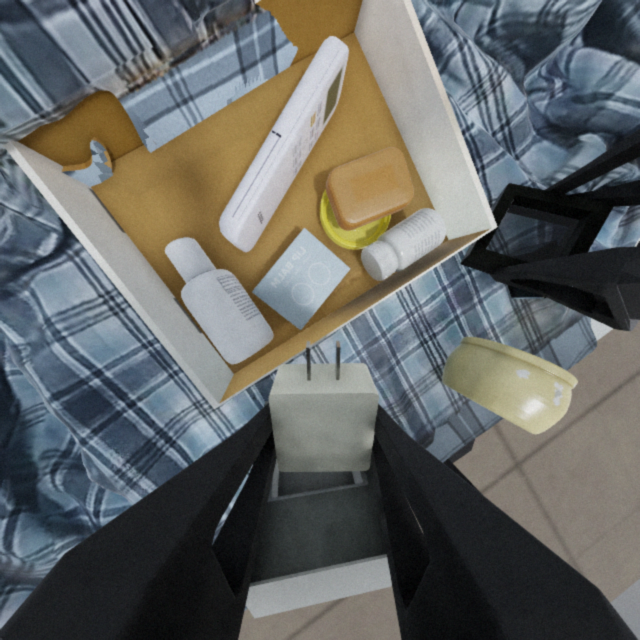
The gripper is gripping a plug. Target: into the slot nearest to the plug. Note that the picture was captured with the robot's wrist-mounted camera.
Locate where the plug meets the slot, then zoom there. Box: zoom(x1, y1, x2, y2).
zoom(210, 310, 440, 540)
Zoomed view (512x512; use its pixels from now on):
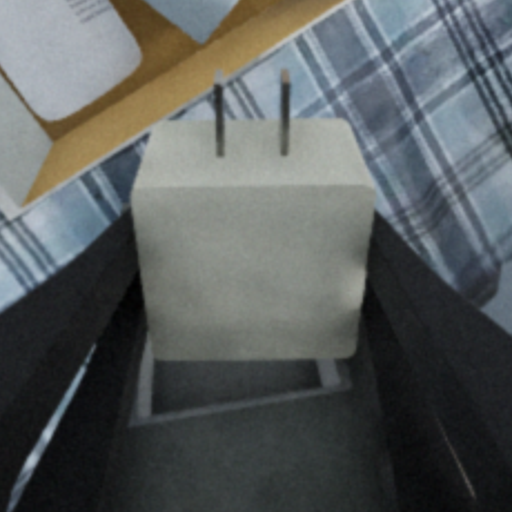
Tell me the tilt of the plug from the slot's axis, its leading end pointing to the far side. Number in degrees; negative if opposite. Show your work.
If it were straight, the plug would be seen about 30° from end-on
It's seen about 35° from end-on
Its back end leans 35 - 30 = 5° to the far side, so its leading end points to the near side
=> -5
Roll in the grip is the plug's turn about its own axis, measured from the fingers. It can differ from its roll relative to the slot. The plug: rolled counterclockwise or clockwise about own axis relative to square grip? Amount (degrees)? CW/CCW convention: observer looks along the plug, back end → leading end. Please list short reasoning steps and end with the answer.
Across its leading end, its midline runs from (162, 314) to (343, 312)
Square in the fingers, that would run from (163, 310) to (343, 316)
So it's rolled about 3° counterclockwise
=> 3° counterclockwise
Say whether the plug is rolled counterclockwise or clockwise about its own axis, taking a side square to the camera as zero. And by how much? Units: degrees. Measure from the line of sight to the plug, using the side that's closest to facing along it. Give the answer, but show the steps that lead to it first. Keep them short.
Across its leading end, its midline runs from (162, 314) to (343, 312)
Square to the camera, that would run from (162, 312) to (343, 314)
So it's rolled about 1° counterclockwise
=> 1° counterclockwise
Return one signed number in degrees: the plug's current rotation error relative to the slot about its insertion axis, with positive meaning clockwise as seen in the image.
7
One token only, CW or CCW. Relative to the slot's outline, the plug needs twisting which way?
CCW
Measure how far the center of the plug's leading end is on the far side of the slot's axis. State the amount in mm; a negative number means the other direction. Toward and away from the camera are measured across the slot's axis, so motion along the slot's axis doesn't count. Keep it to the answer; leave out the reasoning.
0.6
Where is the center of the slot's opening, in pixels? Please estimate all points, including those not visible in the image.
(235, 344)
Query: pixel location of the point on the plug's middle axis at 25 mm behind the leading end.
(252, 236)
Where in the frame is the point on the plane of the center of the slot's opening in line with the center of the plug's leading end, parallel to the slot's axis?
(253, 340)
